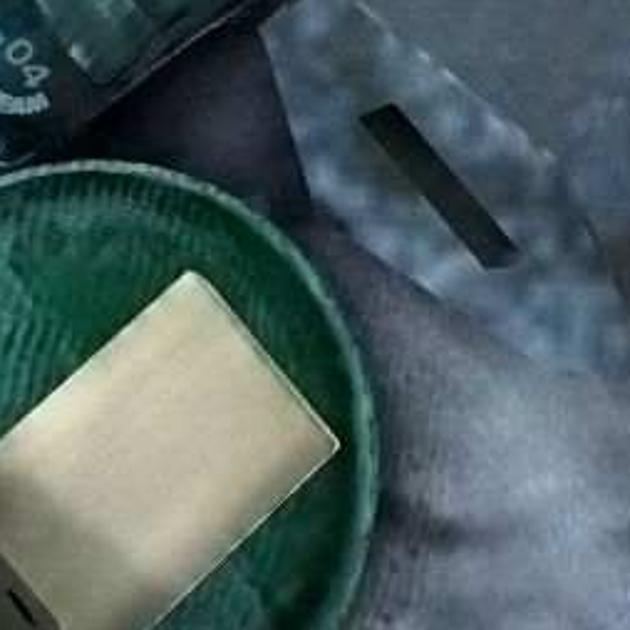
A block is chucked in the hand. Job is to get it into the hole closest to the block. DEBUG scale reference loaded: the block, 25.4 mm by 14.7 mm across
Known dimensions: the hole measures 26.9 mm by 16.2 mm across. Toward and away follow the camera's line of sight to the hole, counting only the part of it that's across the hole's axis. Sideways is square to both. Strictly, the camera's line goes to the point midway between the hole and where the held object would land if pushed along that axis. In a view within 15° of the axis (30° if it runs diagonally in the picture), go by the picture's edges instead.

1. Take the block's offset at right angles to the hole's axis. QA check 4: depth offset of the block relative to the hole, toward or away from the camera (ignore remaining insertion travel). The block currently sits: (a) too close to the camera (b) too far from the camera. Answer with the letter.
a
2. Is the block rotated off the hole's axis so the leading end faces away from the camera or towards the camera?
Towards
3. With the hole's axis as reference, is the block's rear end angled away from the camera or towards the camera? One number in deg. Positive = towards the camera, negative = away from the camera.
-11
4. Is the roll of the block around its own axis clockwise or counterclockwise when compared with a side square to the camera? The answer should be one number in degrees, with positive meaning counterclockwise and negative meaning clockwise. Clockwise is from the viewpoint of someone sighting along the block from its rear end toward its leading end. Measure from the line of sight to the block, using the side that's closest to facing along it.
+5
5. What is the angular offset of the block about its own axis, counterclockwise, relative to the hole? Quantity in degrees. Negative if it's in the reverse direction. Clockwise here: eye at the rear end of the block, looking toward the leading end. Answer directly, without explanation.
+15
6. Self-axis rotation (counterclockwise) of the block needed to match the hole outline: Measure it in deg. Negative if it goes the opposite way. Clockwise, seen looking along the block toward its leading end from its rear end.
-15
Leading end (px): x=267, y=357
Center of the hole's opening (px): x=441, y=188
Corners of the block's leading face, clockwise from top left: x=190, y=267, x=206, y=278, x=342, y=444, x=337, y=447
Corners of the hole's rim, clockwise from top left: x=357, y=117, x=393, y=102, x=532, y=266, x=485, y=269
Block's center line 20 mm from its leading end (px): x=135, y=480
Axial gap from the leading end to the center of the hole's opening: 32.9 mm
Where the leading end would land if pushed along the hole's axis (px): x=458, y=169
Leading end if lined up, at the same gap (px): x=259, y=368
